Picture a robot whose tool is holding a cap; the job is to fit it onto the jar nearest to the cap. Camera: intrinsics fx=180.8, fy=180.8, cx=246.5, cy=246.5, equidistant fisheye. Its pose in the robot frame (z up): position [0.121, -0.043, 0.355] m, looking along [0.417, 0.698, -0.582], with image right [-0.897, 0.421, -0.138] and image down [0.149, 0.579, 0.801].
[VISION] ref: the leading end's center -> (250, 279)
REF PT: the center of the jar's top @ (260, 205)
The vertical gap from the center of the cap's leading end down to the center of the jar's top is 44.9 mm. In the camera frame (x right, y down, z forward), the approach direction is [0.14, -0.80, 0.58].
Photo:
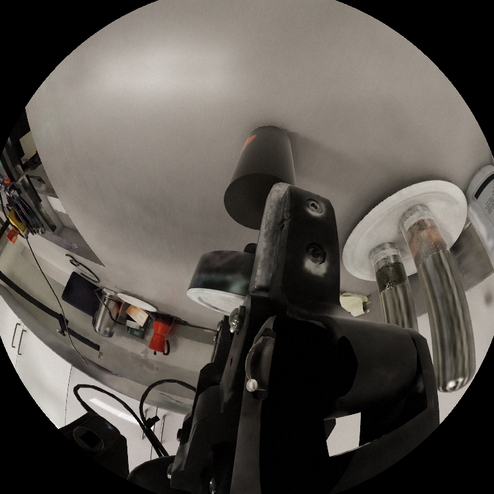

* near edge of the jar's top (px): (264, 173)
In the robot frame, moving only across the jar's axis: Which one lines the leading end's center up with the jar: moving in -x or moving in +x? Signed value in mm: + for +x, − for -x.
+1.8
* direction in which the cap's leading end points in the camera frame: [0.23, -0.84, 0.48]
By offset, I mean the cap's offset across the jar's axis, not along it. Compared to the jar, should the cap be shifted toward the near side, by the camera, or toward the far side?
Toward the far side, 3.5 mm.
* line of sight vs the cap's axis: 71°
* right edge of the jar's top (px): (297, 211)
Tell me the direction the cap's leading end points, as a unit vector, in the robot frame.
[-0.13, -0.05, -0.99]
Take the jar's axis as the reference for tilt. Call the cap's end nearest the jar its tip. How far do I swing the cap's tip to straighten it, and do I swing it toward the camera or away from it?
6°, away from the camera
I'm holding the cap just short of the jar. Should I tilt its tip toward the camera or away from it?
Away from the camera.
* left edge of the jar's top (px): (223, 201)
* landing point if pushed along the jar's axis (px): (261, 200)
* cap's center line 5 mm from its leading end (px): (247, 291)
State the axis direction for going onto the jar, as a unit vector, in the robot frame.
[0.00, 0.00, -1.00]
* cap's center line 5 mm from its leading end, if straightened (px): (249, 291)
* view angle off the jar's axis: 41°
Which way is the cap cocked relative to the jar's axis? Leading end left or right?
right
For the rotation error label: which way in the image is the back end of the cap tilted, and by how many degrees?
Left, 5°
